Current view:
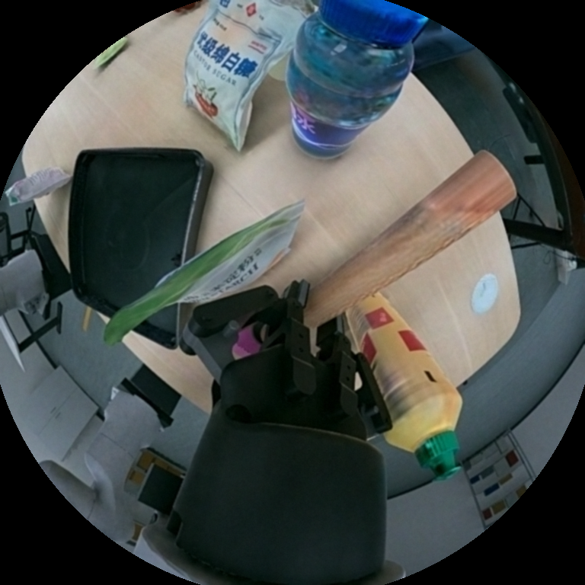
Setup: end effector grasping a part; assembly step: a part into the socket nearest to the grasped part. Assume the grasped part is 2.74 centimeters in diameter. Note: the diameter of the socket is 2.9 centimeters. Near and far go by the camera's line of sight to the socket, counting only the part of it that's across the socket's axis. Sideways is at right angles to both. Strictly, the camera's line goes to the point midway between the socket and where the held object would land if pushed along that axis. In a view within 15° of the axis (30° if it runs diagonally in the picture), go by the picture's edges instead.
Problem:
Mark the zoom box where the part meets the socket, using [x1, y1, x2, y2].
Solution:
[230, 270, 340, 380]
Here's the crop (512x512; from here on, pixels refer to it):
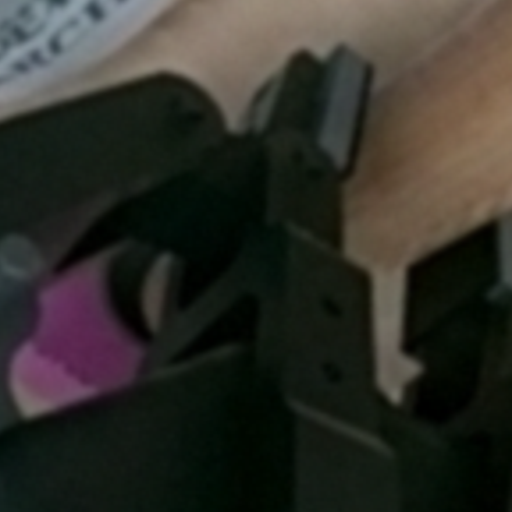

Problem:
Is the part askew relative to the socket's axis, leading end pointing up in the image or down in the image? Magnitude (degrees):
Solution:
down, 2°

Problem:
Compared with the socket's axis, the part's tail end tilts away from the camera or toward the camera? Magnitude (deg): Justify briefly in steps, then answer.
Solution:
If it were straight, the part would be seen about 27° from end-on
It's seen about 31° from end-on
Its tail end leans 31 - 27 = 4° away from the camera, so its leading end points toward the camera
So: away, 4°

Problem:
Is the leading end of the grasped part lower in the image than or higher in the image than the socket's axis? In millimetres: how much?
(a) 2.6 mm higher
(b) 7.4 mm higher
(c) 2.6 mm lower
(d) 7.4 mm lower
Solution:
d

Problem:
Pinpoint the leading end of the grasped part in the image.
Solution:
[196, 306]

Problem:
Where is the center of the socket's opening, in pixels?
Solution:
[167, 286]

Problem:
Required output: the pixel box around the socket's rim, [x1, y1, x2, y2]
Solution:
[107, 226, 224, 348]

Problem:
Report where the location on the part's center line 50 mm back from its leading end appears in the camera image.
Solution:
[312, 232]

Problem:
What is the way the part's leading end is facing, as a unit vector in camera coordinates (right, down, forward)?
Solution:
[-0.51, 0.44, 0.74]

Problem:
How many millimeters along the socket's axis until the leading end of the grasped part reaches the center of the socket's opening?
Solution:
1.5 mm

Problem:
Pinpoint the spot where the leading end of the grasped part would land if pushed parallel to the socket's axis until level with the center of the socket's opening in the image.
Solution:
[193, 308]

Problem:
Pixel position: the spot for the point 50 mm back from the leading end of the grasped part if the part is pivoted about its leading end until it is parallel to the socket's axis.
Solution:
[304, 247]
